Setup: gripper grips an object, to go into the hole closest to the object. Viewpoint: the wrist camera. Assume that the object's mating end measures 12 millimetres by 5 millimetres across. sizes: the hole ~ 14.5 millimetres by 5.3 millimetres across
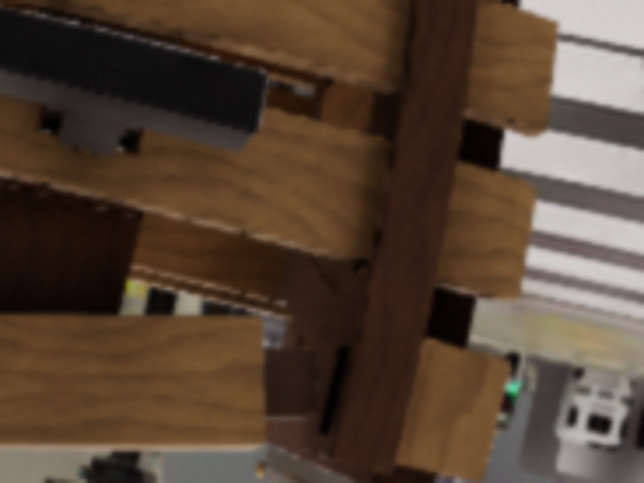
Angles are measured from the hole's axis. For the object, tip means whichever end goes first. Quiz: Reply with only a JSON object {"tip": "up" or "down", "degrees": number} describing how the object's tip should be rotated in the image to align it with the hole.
{"tip": "down", "degrees": 13.2}

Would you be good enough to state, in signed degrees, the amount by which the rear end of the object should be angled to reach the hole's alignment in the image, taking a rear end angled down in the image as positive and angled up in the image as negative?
-13.2°
